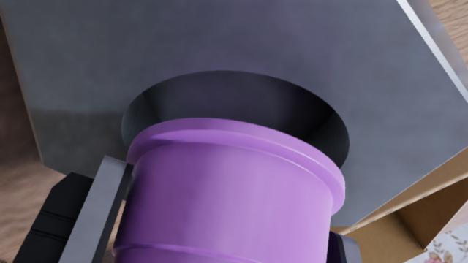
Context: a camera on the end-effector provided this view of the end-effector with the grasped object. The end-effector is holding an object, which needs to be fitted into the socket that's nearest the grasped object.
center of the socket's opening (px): (233, 151)
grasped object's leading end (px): (234, 178)
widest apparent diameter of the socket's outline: 229 px
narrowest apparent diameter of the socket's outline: 129 px
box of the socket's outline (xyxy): [121, 70, 349, 201]
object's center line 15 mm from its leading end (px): (224, 231)
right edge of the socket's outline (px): (344, 161)
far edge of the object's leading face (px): (231, 213)
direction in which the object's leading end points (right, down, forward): [0.18, -0.84, 0.52]
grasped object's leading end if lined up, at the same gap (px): (232, 167)
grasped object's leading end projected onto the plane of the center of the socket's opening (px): (236, 162)
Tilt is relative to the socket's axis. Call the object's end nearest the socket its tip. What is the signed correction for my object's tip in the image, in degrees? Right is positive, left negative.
-5.5°
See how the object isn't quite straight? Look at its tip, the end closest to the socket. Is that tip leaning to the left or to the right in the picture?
Right
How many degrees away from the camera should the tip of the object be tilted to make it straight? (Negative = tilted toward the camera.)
5.1°
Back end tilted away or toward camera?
away
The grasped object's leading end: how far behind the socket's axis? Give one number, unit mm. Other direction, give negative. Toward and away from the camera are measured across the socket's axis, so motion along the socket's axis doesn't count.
5.4
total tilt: 7.5 degrees
